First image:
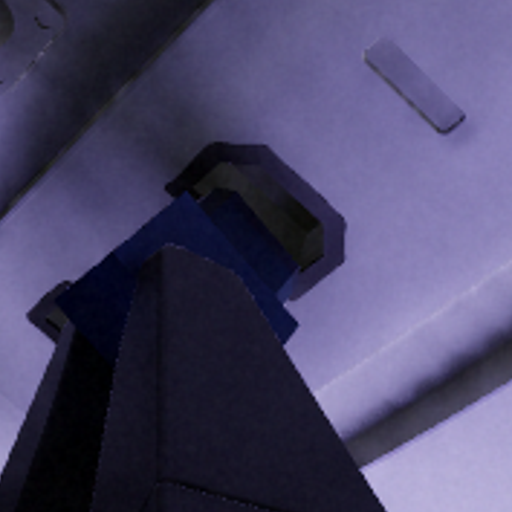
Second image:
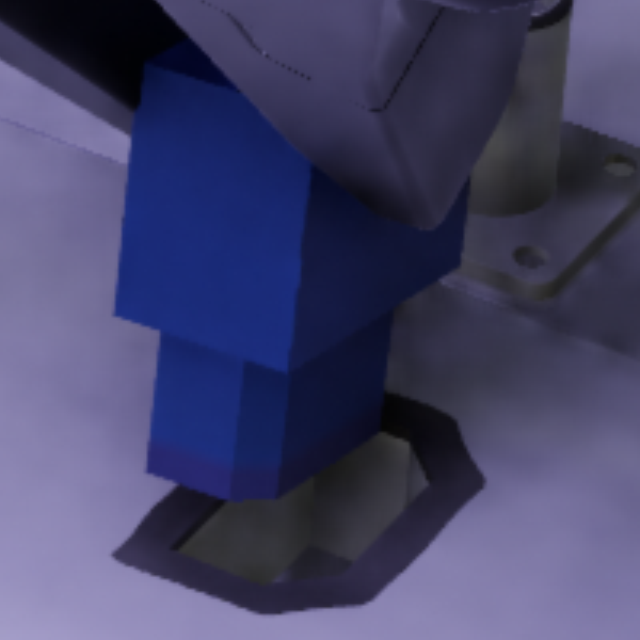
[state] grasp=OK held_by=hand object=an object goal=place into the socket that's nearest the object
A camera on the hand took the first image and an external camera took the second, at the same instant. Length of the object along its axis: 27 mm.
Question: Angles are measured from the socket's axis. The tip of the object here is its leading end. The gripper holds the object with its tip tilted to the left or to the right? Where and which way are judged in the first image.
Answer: The tip is tilted to the right.
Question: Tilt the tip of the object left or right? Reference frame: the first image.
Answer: Left
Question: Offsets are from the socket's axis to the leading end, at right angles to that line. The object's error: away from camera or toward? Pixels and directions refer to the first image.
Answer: Away from the camera.
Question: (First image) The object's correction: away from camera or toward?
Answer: Toward the camera.
